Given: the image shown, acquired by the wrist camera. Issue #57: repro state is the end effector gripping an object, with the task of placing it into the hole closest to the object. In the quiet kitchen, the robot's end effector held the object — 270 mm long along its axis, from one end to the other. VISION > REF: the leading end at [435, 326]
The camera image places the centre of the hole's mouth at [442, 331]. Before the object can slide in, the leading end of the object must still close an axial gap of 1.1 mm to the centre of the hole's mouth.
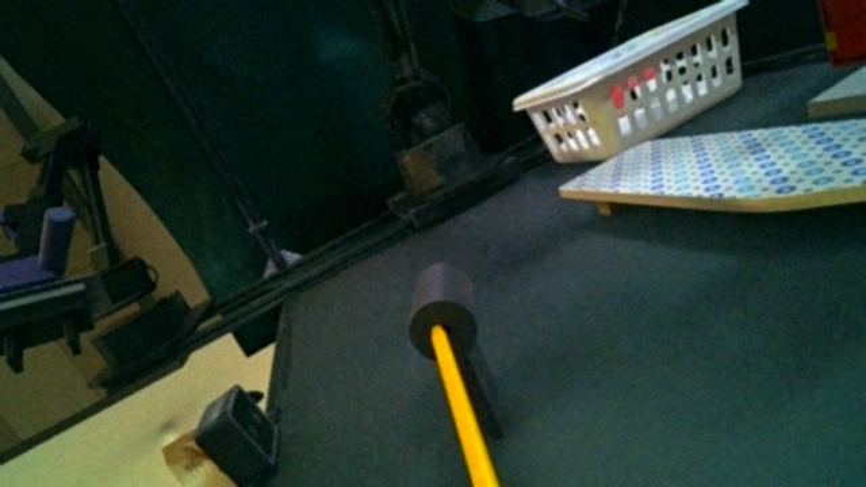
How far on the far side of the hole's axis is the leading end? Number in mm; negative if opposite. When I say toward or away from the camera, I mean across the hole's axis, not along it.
-2.9
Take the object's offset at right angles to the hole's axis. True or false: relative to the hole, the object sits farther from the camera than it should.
False
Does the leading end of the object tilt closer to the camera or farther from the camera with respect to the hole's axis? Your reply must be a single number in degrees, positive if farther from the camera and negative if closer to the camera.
-0.6
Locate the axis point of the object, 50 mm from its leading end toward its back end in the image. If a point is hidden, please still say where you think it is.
[456, 392]
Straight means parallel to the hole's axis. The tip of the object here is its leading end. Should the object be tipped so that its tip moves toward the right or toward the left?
Its tip should move toward the right.
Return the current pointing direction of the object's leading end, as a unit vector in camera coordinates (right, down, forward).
[-0.14, -0.30, 0.94]
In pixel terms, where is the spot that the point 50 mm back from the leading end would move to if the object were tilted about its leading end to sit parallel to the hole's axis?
[432, 391]
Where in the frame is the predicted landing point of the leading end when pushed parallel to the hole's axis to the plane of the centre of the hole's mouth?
[435, 325]
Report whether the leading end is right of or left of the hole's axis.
Left
